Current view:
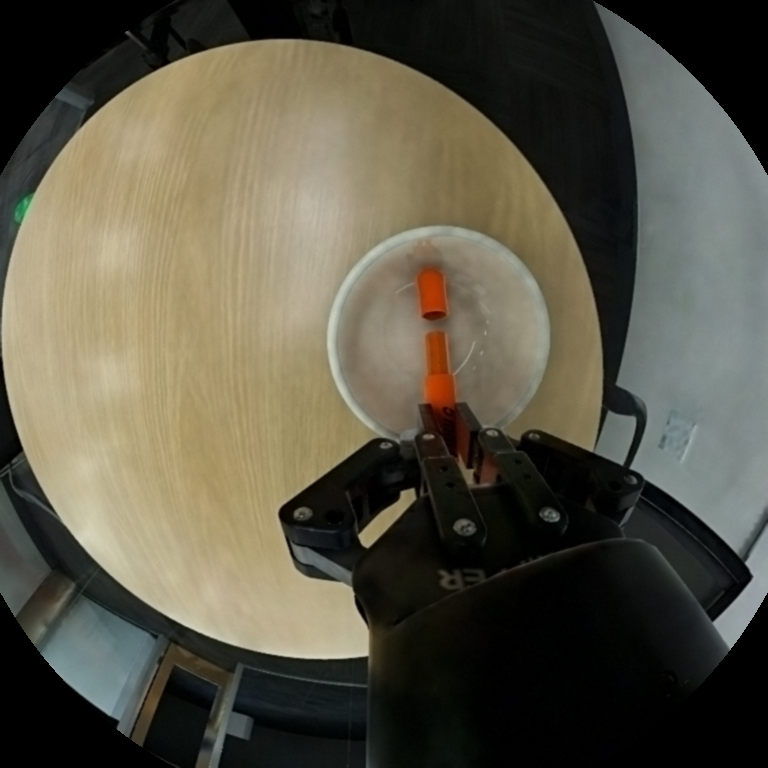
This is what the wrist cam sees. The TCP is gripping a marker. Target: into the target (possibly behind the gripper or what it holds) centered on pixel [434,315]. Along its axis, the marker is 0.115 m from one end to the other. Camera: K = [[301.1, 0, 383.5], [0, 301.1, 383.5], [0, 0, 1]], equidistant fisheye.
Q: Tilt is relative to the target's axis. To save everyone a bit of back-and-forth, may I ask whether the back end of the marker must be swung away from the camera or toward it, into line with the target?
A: Away
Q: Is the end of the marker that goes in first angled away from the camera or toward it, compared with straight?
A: away
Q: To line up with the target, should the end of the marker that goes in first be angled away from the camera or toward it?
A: toward
